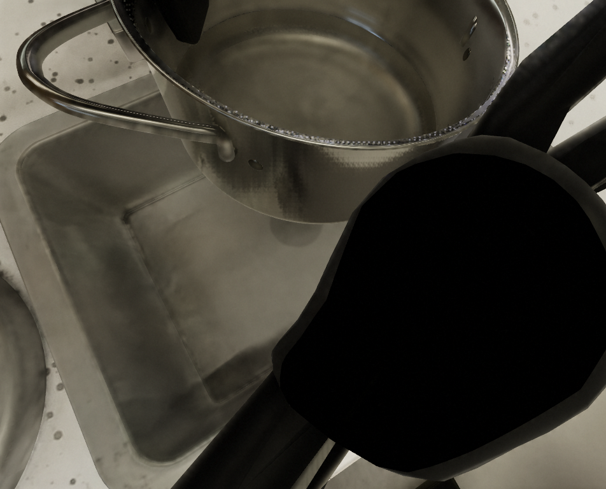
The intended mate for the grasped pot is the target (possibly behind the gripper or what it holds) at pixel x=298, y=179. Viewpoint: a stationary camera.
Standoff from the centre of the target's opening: 8.2 mm
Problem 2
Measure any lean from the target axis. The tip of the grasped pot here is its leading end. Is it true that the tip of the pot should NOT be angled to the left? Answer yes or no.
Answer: yes
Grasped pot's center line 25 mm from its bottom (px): (315, 80)
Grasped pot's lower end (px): (308, 123)
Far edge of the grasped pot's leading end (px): (303, 48)
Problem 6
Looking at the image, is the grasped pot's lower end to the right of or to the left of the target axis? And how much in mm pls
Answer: Right, 5.6 mm
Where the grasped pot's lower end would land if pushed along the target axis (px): (308, 133)
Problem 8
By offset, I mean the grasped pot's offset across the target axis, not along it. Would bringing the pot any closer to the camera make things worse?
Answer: No
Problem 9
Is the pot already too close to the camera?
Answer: No
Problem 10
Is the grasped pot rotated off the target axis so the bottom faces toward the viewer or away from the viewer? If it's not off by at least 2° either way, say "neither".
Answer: Toward
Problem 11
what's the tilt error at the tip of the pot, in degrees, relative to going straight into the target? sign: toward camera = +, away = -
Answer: +7°
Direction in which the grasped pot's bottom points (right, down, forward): [-0.17, 0.38, 0.91]
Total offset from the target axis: 26.5 mm
